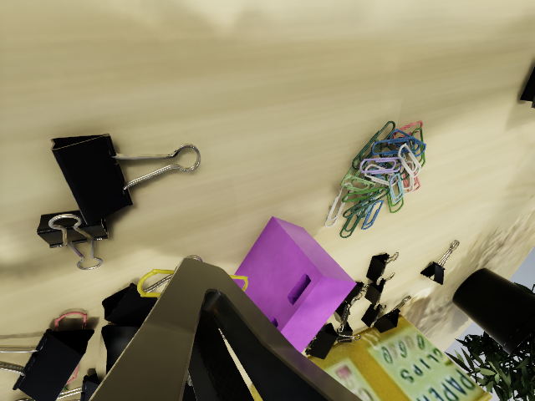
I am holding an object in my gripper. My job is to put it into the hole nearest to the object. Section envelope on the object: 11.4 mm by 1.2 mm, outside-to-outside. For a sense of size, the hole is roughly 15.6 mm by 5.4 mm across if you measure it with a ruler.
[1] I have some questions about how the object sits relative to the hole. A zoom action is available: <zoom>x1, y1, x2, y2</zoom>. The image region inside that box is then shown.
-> <zoom>200, 240, 320, 360</zoom>
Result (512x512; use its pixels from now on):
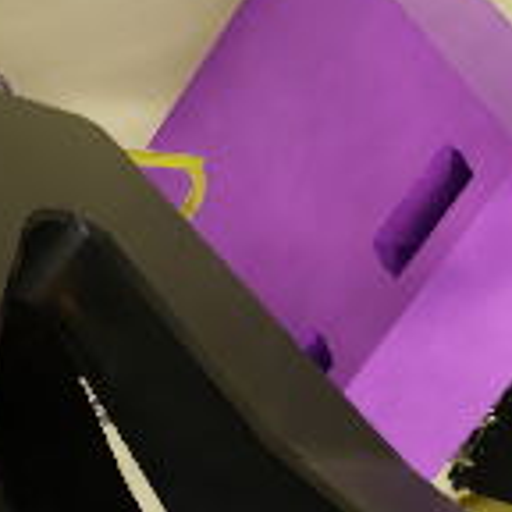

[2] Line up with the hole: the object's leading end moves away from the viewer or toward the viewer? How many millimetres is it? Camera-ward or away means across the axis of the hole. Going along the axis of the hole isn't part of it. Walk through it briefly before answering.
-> Leading end at (195, 207), hole at (421, 209)
Gap along the axis ≈ 28.1 mm
Pushed straight in, it lands at (402, 234)
Its miss has a component of 16.5 px away from the viewer
Scale that way ≈ 7.08 px/mm
Offset = 16.5 / 7.08 = 2.3 mm
So: toward, 2.3 mm

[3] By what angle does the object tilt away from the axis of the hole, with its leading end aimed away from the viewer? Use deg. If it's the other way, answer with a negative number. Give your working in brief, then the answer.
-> Leading end at (195, 207)
10 mm back along its center line: (110, 204)
If it were straight, that would be at (104, 195)
The difference has a component of 6.5 px toward the viewer
At about 6.45 px/mm, that's 6.5 / 6.45 = 1.0 mm
Its back end leans asin(1.0 / 10) = 6° that way, so its leading end points away from the viewer
So: +6

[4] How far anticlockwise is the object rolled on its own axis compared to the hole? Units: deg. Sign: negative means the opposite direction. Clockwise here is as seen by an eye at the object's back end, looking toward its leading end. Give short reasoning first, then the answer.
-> Across its leading end, its midline runs from (175, 239) to (216, 174)
Matched to the hole, that would run from (174, 238) to (217, 176)
So it's rolled about 3° anticlockwise
So: +3

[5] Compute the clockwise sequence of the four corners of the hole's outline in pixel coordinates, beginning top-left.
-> (448, 136), (476, 172), (393, 283), (369, 244)

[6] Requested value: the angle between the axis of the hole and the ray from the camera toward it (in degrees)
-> 41 deg

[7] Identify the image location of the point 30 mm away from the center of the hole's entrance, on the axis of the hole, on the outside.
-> (200, 175)

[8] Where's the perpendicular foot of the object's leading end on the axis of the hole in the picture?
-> (216, 178)
